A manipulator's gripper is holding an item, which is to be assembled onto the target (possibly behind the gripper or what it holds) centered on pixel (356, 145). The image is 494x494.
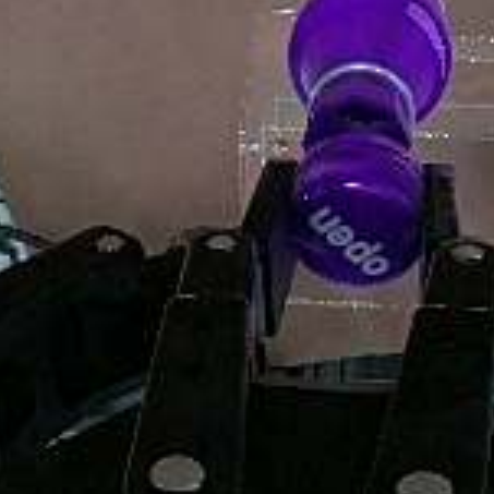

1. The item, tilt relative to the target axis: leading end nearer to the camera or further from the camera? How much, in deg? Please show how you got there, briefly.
If it were straight, the item would be seen about 28° from end-on
It's seen about 36° from end-on
Its tail end leans 36 - 28 = 8° further from the camera, so its leading end points nearer to the camera
=> 8° nearer
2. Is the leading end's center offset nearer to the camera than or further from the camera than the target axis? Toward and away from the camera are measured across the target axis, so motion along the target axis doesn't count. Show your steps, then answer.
Leading end at (360, 189), target at (356, 145)
Gap along the axis ≈ 6.6 mm
Pushed straight on, it lands at (362, 175)
Its miss has a component of 29.6 px further from the camera
Scale that way ≈ 4.01 px/mm
Offset = 29.6 / 4.01 = 7.4 mm
=> Further
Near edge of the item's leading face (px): (368, 132)
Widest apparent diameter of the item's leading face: 136 px
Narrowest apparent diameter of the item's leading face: 107 px
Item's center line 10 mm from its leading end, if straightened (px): (358, 211)
